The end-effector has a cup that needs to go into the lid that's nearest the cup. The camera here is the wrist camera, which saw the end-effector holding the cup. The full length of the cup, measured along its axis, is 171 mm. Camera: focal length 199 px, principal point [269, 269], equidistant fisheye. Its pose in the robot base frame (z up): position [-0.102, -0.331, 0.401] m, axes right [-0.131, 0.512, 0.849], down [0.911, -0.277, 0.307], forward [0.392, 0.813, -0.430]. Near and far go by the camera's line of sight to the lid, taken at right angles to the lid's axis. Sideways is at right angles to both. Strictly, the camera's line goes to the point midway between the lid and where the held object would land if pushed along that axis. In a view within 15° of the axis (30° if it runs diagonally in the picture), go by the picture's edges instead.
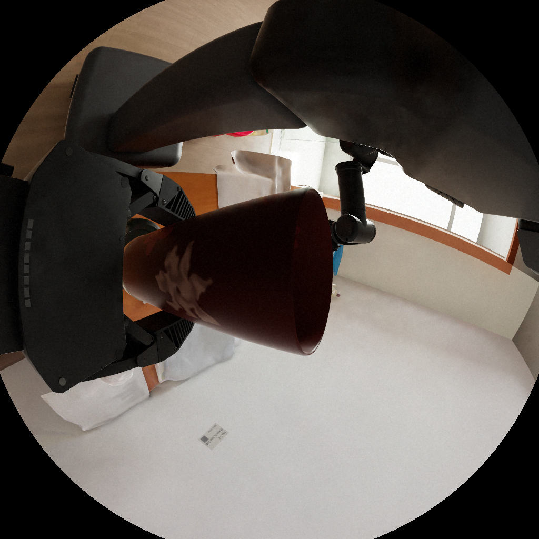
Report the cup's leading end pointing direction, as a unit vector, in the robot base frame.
[0.28, -0.08, -0.96]
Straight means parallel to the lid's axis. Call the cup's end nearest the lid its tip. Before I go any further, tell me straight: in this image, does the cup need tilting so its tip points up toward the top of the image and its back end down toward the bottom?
Yes
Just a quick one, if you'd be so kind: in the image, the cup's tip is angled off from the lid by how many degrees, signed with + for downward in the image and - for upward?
+15°
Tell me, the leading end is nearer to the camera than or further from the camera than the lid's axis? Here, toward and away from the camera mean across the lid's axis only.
nearer
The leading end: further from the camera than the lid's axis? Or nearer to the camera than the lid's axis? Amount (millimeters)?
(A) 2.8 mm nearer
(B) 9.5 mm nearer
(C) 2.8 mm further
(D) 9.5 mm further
B
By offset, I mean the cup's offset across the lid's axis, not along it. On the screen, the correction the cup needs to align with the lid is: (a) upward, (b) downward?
(a) upward
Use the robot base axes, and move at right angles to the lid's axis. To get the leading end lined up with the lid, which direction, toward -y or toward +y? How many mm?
+y, 11.0 mm
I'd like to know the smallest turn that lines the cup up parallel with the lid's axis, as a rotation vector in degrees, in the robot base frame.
[5, 16, 0]
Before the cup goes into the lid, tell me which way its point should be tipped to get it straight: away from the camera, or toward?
Toward
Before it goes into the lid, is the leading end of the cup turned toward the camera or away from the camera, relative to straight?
away
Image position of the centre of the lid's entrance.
[139, 257]
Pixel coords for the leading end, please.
[145, 268]
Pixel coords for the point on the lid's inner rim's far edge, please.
[158, 270]
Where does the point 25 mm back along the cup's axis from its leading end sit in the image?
[157, 268]
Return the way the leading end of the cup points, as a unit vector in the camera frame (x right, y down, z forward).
[-0.89, -0.02, 0.45]
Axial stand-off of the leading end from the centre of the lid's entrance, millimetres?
Hard to tell at this size: roughly 33 to 59 mm. A closer look would settle it.
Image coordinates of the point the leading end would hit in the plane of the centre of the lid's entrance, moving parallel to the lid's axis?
[131, 257]
